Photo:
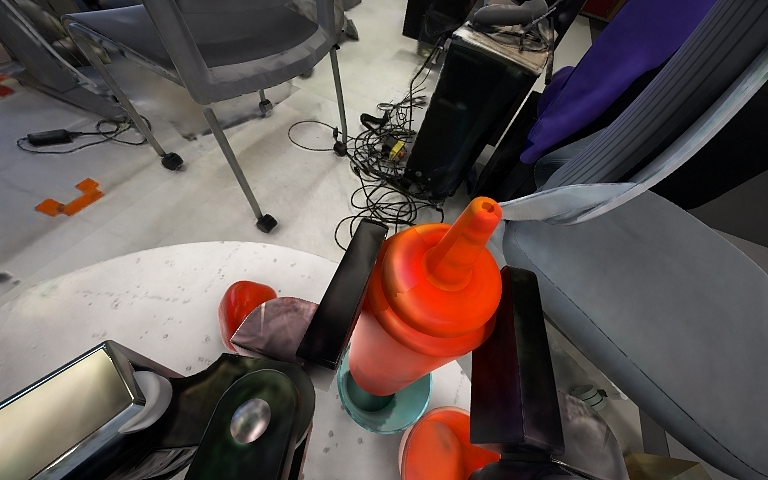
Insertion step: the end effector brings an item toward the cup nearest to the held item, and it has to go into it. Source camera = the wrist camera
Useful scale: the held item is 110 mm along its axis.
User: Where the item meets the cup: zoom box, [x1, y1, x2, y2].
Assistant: [300, 230, 530, 460]
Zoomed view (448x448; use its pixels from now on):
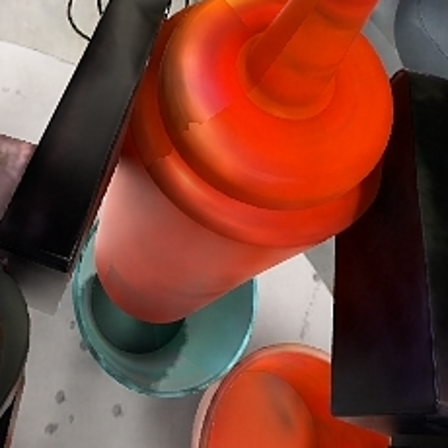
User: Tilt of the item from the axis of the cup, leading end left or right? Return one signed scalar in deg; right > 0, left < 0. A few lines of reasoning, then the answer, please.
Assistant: Leading end at [159, 247]
50 mm back along its center line: [203, 208]
If it were straight, that would be at [200, 208]
The difference has a component of 3.2 px right
At about 5.45 px/mm, that's 3.2 / 5.45 = 0.6 mm
Its tail end leans asin(0.6 / 50) = 1° that way, so its leading end points left
Answer: -1
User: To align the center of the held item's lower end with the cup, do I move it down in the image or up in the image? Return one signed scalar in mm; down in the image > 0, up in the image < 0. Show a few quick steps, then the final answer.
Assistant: Leading end at [159, 247], cup at [167, 283]
Gap along the axis ≈ 2.2 mm
Pushed straight in, it lands at [157, 249]
Its miss has a component of 34.1 px up in the image
Scale that way ≈ 4.22 px/mm
Offset = 34.1 / 4.22 = 8.1 mm
Answer: 8.1
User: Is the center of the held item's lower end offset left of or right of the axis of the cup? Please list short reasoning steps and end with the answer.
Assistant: Leading end at [159, 247], cup at [167, 283]
Gap along the axis ≈ 2.2 mm
Pushed straight in, it lands at [157, 249]
Its miss has a component of 9.8 px left
Scale that way ≈ 3.74 px/mm
Offset = 9.8 / 3.74 = 2.6 mm
Answer: Left
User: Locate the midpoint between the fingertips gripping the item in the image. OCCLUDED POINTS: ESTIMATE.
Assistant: [269, 54]
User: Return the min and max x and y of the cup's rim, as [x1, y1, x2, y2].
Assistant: [77, 194, 253, 391]
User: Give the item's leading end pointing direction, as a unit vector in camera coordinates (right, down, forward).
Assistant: [-0.17, 0.53, 0.83]
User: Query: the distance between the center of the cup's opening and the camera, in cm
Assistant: 14.5 cm
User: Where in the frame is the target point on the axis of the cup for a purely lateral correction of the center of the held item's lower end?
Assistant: [169, 282]
